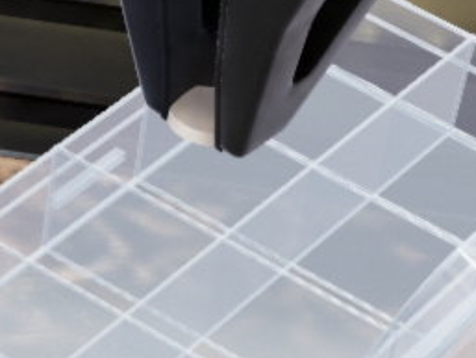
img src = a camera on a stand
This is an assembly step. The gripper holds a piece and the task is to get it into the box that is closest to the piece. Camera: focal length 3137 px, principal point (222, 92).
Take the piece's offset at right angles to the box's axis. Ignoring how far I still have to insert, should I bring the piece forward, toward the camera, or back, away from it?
I should bring it forward.
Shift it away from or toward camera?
Toward
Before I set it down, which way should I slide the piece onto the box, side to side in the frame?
Left
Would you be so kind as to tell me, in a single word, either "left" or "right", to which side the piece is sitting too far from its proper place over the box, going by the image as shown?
right
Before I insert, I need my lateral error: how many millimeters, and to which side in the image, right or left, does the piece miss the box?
2.0 mm, right
